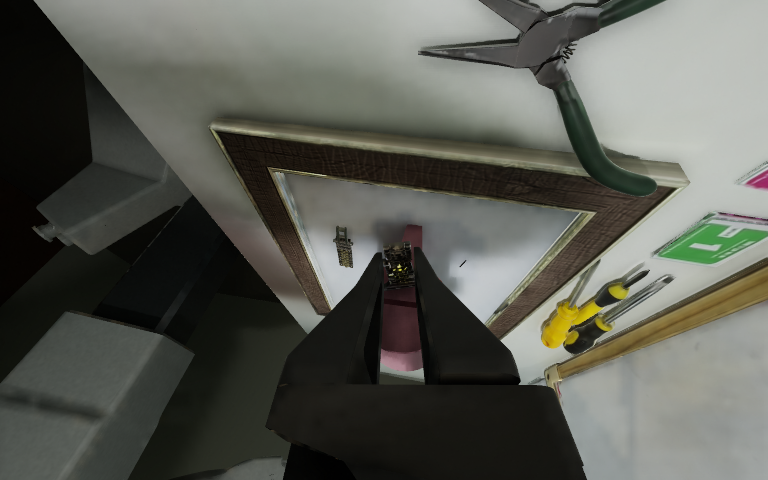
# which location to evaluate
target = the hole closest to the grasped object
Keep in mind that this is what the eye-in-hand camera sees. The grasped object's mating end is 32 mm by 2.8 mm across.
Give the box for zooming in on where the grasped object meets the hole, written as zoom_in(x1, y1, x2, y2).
zoom_in(350, 210, 470, 330)
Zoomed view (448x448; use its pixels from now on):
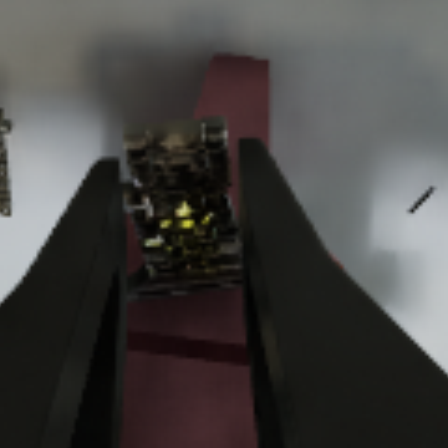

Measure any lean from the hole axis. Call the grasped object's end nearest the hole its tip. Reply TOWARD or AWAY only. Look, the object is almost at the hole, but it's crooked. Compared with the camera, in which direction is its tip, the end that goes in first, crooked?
TOWARD

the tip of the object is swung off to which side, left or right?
right

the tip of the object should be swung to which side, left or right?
left

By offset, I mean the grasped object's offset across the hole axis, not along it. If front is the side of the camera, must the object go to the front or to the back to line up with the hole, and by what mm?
To the front, 5.2 mm.

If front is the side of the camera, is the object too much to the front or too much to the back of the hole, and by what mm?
Too much to the back, 5.2 mm.

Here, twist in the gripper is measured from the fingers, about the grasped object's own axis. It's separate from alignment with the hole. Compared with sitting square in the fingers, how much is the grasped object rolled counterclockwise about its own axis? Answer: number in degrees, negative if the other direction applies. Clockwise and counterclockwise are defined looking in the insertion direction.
+1.0

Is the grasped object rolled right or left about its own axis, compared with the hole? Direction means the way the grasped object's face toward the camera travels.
Right

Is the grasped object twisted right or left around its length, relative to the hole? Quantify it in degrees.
Right, 10.8 deg
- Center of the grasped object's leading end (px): (207, 286)
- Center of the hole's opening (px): (196, 349)
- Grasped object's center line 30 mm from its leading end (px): (165, 168)
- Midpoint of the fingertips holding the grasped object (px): (179, 178)
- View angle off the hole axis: 24.0 deg
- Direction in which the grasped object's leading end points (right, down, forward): [0.24, 0.66, 0.71]
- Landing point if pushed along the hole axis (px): (209, 318)
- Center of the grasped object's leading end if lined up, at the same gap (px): (193, 318)
